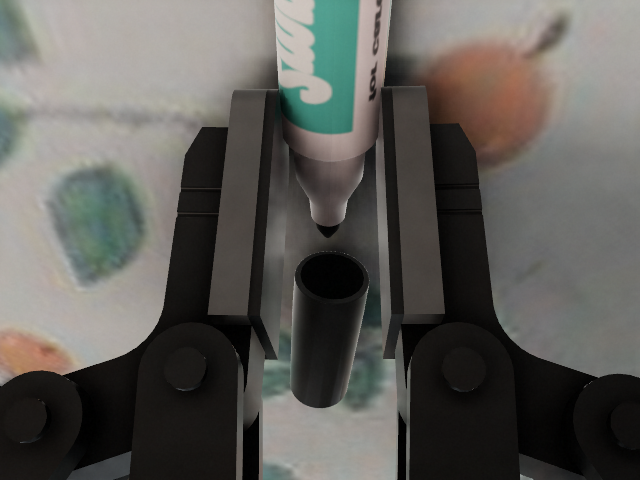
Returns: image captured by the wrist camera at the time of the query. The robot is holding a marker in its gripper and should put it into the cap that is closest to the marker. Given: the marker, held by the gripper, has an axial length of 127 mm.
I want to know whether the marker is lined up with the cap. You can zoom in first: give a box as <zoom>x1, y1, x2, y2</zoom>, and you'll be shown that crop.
<zoom>210, 40, 500, 330</zoom>
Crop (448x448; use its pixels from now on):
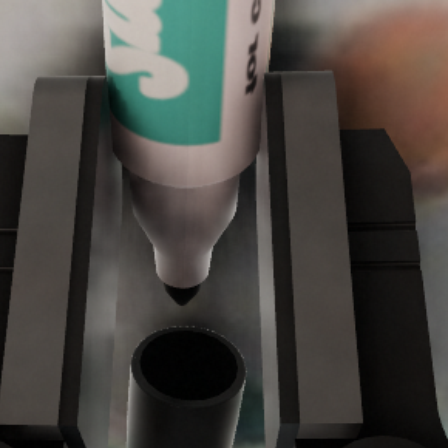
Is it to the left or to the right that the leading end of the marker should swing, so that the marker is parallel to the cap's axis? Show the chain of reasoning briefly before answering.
Leading end at (181, 301)
30 mm back along its center line: (186, 110)
If it were straight, that would be at (205, 91)
The difference has a component of 16.4 px to the left
At about 9.49 px/mm, that's 16.4 / 9.49 = 1.7 mm
Its rear end leans asin(1.7 / 30) = 3° that way, so its leading end points to the right
Answer: Left
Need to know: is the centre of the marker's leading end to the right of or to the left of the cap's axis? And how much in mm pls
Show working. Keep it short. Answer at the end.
Leading end at (181, 301), cap at (188, 364)
Gap along the axis ≈ 8.7 mm
Pushed straight in, it lands at (176, 350)
Its miss has a component of 14.0 px to the left
Scale that way ≈ 7.57 px/mm
Offset = 14.0 / 7.57 = 1.8 mm
Answer: 1.8 mm left
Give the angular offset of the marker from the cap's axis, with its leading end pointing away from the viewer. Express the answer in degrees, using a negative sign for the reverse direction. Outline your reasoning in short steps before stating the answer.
Leading end at (181, 301)
30 mm back along its center line: (186, 110)
If it were straight, that would be at (205, 91)
The difference has a component of 19.0 px toward the viewer
At about 4.82 px/mm, that's 19.0 / 4.82 = 3.9 mm
Its rear end leans asin(3.9 / 30) = 7° that way, so its leading end points away from the viewer
Answer: 7
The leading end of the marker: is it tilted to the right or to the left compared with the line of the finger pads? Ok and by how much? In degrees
2° left
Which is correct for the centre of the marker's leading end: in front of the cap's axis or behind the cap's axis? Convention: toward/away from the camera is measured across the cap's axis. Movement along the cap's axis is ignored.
Behind
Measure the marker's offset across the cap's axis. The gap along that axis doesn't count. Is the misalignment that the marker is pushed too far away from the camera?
Yes
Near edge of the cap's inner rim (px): (184, 400)
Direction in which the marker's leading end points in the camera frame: [-0.01, 0.65, 0.76]
